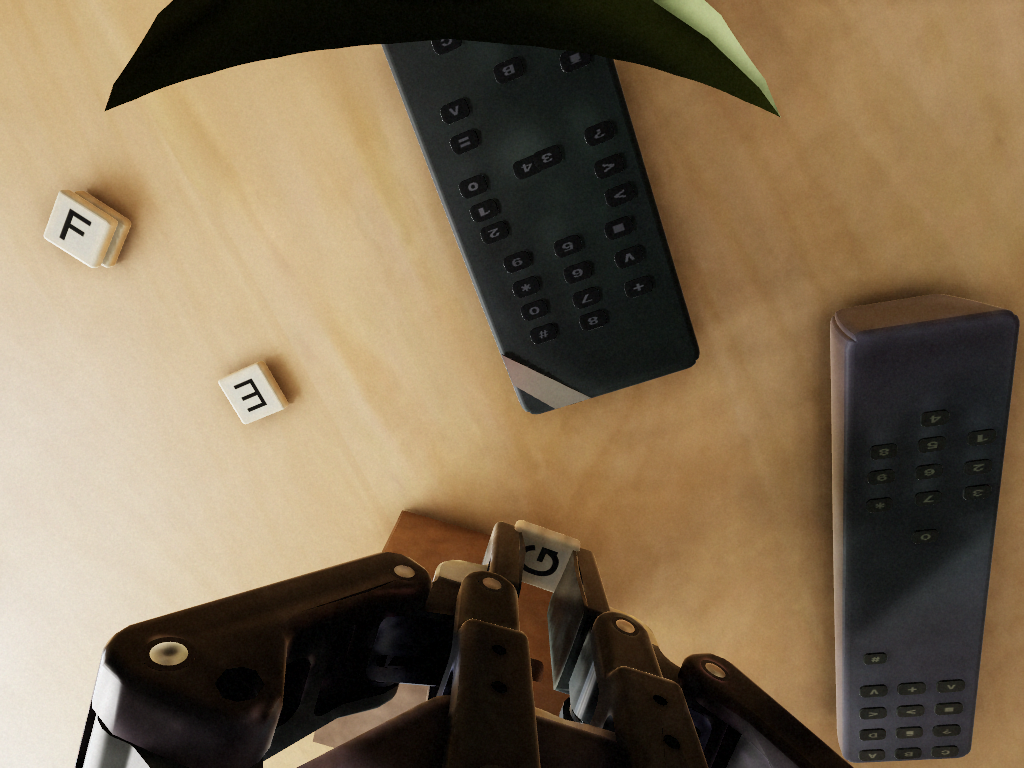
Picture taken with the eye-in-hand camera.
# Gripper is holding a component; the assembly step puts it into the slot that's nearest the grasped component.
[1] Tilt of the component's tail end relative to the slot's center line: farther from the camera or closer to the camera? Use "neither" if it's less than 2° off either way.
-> closer
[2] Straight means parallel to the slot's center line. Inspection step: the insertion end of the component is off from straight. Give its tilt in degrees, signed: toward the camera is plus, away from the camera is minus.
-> -6°
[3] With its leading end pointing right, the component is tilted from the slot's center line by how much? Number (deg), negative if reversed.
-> -4
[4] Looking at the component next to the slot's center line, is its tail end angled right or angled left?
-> right
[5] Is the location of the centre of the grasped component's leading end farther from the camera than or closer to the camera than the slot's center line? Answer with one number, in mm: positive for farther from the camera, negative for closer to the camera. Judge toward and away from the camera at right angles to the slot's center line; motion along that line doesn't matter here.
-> +5.6
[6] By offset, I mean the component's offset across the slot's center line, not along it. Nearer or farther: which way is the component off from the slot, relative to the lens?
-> Farther
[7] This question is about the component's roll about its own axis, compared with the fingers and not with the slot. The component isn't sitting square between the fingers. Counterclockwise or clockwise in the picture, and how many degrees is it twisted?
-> Clockwise, 2°
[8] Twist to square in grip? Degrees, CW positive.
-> -2°
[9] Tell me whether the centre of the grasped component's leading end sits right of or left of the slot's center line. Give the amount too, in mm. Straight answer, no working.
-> left, 1.8 mm
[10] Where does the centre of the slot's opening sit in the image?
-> (506, 661)
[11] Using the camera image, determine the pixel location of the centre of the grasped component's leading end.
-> (528, 580)
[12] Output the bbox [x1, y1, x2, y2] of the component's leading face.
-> [496, 564, 559, 596]
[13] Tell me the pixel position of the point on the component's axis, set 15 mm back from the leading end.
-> (544, 542)
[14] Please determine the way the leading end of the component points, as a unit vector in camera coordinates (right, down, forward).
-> [-0.30, 0.84, 0.46]
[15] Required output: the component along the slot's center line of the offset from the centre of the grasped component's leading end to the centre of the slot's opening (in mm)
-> 25.4 mm
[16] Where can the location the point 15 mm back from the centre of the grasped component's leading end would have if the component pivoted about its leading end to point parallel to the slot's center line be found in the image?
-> (542, 537)
